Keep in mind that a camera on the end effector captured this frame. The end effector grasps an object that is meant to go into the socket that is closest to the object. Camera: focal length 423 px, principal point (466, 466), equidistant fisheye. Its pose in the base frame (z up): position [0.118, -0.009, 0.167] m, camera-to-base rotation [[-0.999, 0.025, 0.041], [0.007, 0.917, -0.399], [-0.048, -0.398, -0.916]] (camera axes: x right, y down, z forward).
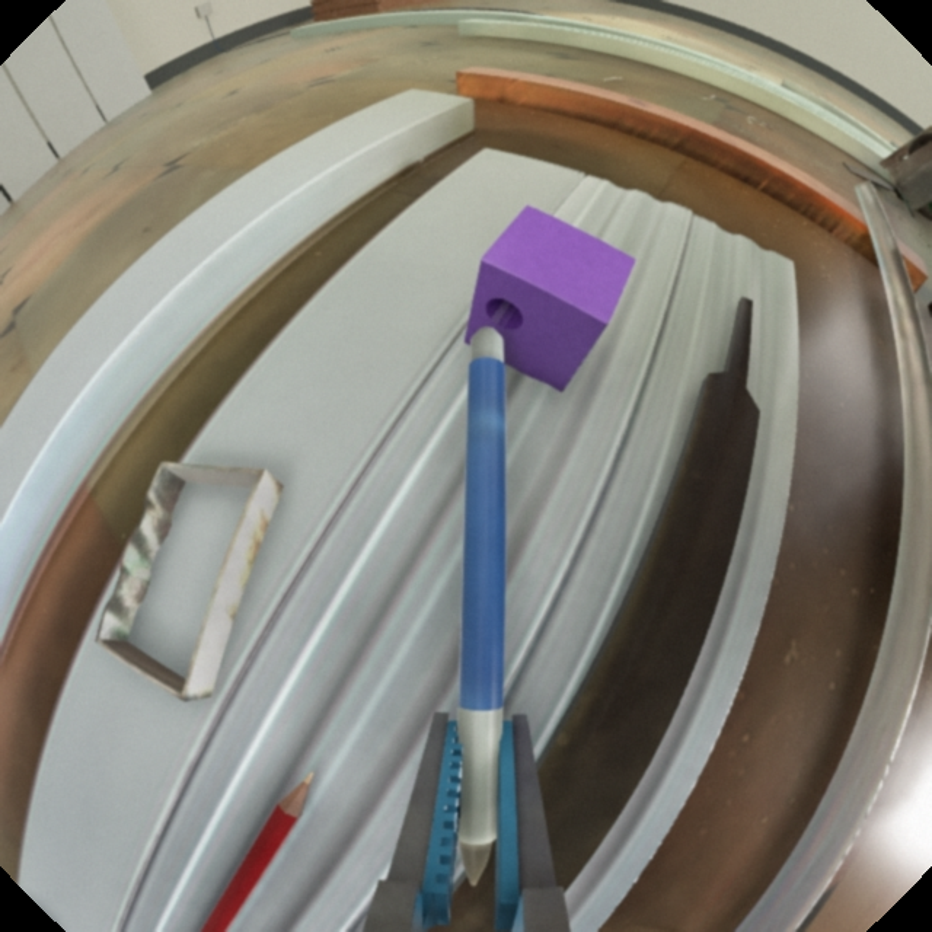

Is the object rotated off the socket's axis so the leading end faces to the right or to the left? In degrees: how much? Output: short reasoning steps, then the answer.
Leading end at (486, 332)
50 mm back along its center line: (485, 505)
If it were straight, that would be at (392, 478)
The difference has a component of 92.8 px to the right
At about 4.22 px/mm, that's 92.8 / 4.22 = 22.0 mm
Its back end leans asin(22.0 / 50) = 26° that way, so its leading end points to the left
Answer: left, 26°

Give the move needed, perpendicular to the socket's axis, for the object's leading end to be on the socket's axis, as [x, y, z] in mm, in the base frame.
[0.3, -0.2, -4.3]

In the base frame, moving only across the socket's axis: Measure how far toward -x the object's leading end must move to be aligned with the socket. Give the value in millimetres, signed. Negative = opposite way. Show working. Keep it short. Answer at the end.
Move to the right ≈ 1.2 mm, along [-0.82, 0.44, -0.37]
Move away from the viewer ≈ 4.1 mm, along [0.32, -0.18, -0.93]
x: 1.2 × -0.82 + 4.1 × 0.32 = 0.3 mm
Answer: -0.3

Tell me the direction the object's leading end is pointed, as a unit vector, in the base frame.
[-0.04, -1.00, 0.08]

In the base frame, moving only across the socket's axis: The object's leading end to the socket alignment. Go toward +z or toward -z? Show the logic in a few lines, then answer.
Move to the right ≈ 1.2 mm, along [-0.82, 0.44, -0.37]
Move away from the viewer ≈ 4.1 mm, along [0.32, -0.18, -0.93]
z: 1.2 × -0.37 + 4.1 × -0.93 = -4.3 mm
Answer: -z

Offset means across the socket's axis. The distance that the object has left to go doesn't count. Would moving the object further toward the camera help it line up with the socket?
No

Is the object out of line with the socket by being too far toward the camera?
Yes

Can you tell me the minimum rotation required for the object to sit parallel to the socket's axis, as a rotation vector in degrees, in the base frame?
[4, -2, -26]
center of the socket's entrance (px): (504, 314)
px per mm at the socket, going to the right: 3.2
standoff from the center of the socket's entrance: 12.5 mm
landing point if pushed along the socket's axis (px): (505, 304)
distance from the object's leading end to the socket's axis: 4.3 mm
